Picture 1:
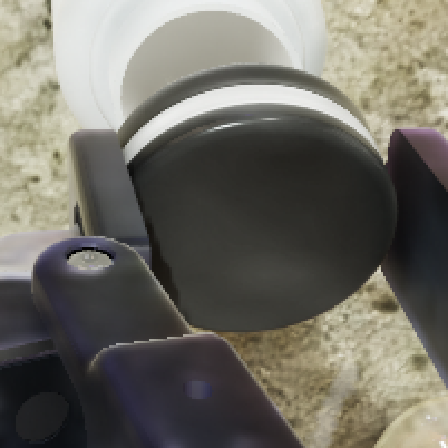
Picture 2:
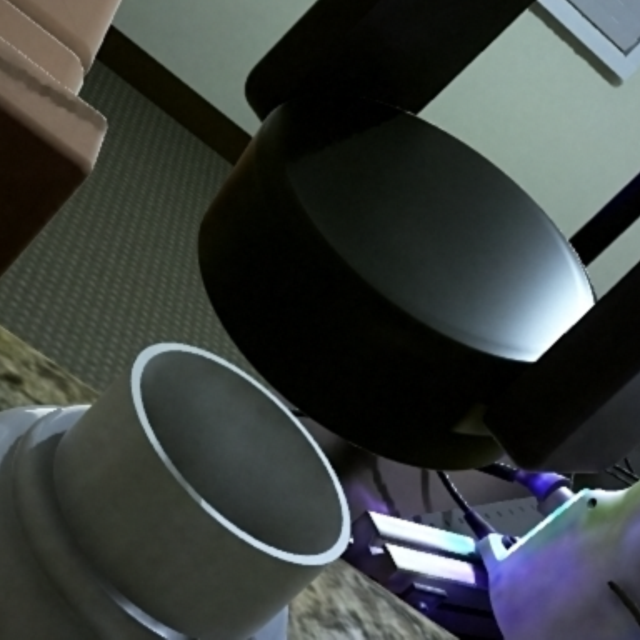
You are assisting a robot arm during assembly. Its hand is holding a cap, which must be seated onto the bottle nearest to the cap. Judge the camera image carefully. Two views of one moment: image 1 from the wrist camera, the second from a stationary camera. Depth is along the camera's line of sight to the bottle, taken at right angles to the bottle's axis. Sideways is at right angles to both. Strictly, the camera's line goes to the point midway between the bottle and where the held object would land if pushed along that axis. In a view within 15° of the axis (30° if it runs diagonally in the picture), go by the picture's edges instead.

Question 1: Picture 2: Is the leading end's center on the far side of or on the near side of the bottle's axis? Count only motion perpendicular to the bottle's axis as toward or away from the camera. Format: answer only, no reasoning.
Near side
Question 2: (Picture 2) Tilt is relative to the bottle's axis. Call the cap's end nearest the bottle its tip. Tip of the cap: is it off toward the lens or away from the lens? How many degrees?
Away from the lens, 14°
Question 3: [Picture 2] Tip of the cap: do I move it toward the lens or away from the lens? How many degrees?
Toward the lens, 14°
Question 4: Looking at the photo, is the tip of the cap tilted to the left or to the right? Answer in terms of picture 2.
To the right.
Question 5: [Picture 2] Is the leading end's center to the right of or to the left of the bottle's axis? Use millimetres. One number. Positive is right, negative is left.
-0.5
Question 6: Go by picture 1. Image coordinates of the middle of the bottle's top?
(208, 95)
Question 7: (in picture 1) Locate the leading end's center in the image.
(237, 172)
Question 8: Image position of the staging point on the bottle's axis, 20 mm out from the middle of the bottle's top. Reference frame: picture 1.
(226, 141)
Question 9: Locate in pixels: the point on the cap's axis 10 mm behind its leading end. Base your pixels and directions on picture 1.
(248, 216)
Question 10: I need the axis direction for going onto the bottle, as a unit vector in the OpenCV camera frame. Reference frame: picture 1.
[0.03, -0.32, 0.95]
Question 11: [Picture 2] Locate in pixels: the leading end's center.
(367, 317)
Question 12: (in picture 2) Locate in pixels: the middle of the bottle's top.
(244, 447)
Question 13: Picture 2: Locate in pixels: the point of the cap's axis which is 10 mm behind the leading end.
(419, 251)
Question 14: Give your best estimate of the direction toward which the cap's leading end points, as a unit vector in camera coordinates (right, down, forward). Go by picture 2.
[-0.52, 0.70, 0.50]
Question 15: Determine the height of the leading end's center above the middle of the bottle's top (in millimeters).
22.5 mm
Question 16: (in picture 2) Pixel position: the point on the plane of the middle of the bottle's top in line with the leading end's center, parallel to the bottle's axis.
(229, 457)
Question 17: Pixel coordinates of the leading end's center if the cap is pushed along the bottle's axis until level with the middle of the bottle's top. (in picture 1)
(215, 117)
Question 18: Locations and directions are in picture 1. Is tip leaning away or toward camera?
toward
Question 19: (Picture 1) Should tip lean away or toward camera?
away
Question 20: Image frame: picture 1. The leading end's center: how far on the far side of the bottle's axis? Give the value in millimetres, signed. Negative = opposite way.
4.2
